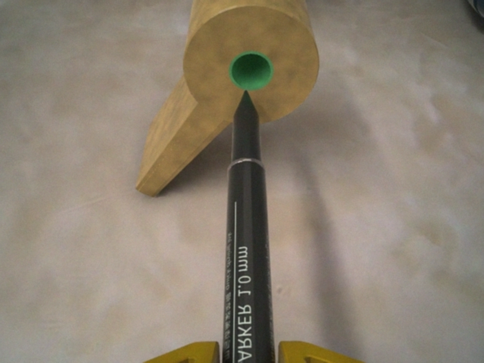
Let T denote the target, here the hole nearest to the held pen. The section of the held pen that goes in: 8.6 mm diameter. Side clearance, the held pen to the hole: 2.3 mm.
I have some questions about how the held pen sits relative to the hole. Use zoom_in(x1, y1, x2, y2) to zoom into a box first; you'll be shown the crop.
zoom_in(180, 10, 330, 160)
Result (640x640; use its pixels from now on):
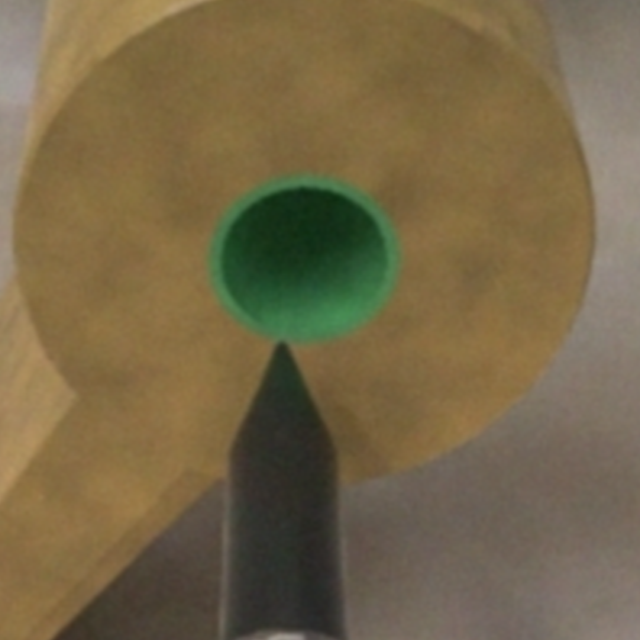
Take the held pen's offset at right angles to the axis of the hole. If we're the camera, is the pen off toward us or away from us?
away from us
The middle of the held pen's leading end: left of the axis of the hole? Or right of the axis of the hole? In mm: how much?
left, 2.0 mm
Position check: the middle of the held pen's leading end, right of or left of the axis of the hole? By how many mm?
left, 2.0 mm
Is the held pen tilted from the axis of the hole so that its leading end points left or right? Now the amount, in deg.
right, 1°
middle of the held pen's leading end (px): [282, 341]
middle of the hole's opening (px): [304, 262]
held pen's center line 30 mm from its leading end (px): [284, 587]
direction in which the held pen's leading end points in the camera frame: [0.00, -0.71, 0.70]
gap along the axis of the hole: 2.8 mm
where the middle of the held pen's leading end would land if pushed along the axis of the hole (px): [281, 322]
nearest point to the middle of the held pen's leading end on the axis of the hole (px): [304, 281]
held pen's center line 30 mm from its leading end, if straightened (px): [288, 585]
